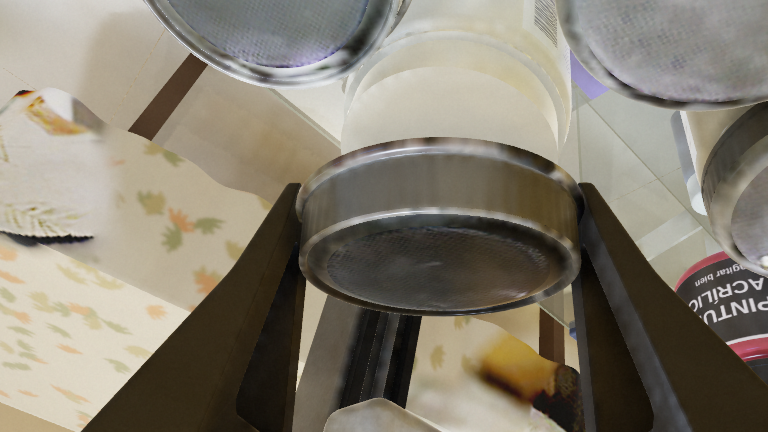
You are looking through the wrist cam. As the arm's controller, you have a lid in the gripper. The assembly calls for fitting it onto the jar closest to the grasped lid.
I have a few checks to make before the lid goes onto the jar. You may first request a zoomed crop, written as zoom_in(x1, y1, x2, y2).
zoom_in(250, 0, 660, 410)
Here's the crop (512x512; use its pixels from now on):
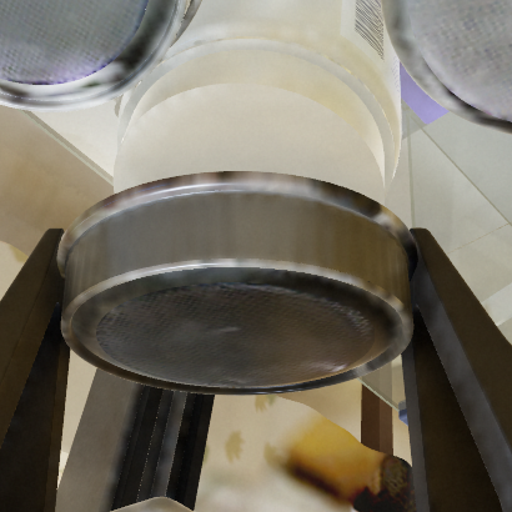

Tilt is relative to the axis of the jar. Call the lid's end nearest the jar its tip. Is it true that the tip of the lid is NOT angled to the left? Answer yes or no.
no

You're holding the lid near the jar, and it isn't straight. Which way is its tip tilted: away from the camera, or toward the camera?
toward

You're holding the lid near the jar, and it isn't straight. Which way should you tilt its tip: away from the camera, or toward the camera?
away

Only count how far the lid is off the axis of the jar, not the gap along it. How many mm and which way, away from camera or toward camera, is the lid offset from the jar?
0.9 mm toward the camera.

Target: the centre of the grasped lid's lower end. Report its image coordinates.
(233,273)

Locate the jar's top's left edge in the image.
(112,178)

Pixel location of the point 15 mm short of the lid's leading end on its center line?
(233,341)

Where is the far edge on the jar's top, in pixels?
(227,289)

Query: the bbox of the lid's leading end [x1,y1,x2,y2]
[58, 170, 417, 338]

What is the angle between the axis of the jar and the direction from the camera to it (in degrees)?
42°

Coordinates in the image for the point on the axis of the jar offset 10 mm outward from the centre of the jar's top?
(238,231)

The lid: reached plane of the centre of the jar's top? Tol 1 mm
No

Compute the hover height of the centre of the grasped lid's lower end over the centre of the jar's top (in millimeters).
23.1 mm

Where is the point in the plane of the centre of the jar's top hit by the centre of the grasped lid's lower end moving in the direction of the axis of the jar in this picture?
(246,198)

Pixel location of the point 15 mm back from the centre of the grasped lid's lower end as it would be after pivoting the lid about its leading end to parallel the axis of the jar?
(222,330)
